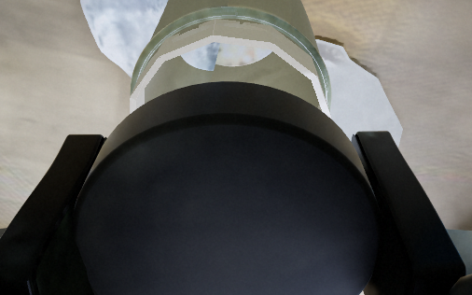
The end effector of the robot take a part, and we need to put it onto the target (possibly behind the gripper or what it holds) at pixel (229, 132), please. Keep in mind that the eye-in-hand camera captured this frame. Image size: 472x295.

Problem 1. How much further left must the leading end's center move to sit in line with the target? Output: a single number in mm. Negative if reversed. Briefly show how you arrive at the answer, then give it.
Leading end at (229, 206), target at (229, 132)
Gap along the axis ≈ 20.0 mm
Pushed straight on, it lands at (231, 144)
Its miss has a component of 3.3 px right
Scale that way ≈ 4.49 px/mm
Offset = 3.3 / 4.49 = 0.7 mm
So: 0.7

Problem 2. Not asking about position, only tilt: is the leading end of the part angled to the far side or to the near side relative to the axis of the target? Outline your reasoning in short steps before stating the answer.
If it were straight, the part would be seen about 43° from end-on
It's seen about 37° from end-on
Its back end leans 43 - 37 = 6° to the near side, so its leading end points to the far side
So: far side

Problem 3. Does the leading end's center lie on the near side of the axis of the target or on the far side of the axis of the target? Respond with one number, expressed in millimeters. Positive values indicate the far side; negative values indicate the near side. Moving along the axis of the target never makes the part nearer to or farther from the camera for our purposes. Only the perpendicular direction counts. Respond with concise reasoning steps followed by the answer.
Leading end at (229, 206), target at (229, 132)
Gap along the axis ≈ 20.0 mm
Pushed straight on, it lands at (231, 144)
Its miss has a component of 12.3 px to the far side
Scale that way ≈ 3.71 px/mm
Offset = 12.3 / 3.71 = 3.3 mm
So: 3.3

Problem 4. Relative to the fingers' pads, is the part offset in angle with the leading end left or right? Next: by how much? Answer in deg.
0 degrees
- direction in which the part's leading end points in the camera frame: [0.00, -0.49, 0.87]
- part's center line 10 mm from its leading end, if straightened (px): (227, 246)
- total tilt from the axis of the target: 6 degrees
